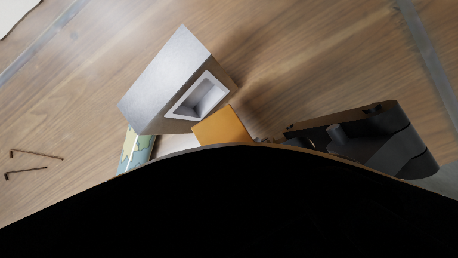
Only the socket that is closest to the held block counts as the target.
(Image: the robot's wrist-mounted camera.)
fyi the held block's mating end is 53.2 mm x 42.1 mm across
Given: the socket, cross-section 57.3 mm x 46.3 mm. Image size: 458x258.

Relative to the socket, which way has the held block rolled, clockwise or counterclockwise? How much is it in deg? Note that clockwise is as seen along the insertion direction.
Clockwise, 8 degrees

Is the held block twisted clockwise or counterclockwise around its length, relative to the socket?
Clockwise

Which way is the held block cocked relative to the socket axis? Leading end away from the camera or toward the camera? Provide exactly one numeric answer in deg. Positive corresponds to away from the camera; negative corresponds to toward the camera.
-2

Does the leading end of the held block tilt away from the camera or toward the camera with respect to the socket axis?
Toward

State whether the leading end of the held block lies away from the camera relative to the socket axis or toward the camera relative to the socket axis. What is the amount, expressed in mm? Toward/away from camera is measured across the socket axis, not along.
Hard to tell from this view: probably between 1.0 mm toward and 10.0 mm away. I'd look again from closer, or from another side.

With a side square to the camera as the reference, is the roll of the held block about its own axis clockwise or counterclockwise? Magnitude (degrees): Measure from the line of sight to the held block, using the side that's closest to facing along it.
Counterclockwise, 9 degrees

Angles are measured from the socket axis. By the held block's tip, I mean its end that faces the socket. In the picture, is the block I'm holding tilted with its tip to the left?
No

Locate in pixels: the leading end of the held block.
(216, 119)

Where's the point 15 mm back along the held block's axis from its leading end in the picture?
(223, 131)

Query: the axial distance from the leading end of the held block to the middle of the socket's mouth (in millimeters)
25.7 mm

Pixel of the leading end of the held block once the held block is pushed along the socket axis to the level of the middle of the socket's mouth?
(202, 102)

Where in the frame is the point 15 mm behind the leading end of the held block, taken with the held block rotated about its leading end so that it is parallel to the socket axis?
(225, 130)
